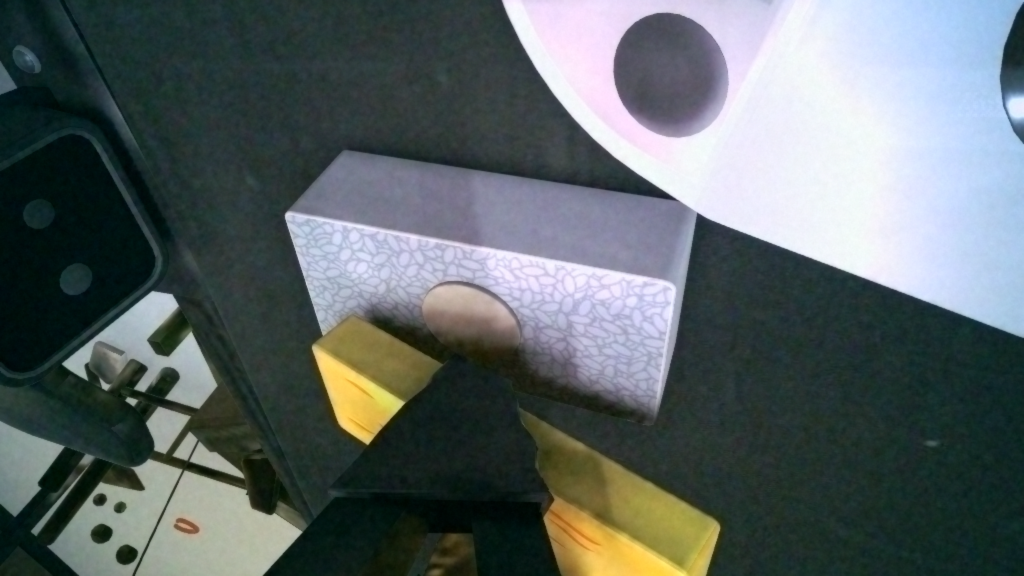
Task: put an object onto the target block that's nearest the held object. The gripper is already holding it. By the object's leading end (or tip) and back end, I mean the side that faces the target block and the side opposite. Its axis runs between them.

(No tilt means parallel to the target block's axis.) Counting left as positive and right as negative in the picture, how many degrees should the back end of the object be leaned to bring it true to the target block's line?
-16°

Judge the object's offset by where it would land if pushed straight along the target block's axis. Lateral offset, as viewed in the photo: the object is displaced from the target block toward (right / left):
Right

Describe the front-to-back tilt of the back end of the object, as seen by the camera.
Leaning away from the camera

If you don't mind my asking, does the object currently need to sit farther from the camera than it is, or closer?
closer

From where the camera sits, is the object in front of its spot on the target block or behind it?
behind
